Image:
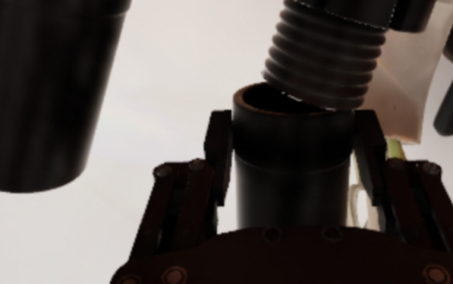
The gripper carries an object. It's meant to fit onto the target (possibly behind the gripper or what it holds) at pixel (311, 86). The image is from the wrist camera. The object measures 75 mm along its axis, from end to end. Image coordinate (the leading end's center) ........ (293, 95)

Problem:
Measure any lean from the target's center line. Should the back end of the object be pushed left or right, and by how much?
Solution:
Left, 16.2°
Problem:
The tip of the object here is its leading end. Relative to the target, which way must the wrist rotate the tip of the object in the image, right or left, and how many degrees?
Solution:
Right, 16.2 degrees
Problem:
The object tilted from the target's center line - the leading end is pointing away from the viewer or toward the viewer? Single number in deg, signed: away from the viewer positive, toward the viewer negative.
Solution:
0.2
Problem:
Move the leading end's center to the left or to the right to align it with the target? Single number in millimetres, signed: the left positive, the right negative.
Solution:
-5.1
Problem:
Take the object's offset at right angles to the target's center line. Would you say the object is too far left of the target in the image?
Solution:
Yes
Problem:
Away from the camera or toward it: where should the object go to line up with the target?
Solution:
Toward it
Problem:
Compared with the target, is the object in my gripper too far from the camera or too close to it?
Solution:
It's too far from the camera.
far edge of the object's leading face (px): (299, 79)
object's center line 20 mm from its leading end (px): (292, 149)
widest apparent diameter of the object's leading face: 123 px
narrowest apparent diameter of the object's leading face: 38 px
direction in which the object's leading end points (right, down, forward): [0.01, -0.99, -0.16]
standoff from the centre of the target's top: 7.6 mm
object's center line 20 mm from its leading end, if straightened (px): (277, 145)
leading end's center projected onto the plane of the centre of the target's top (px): (299, 76)
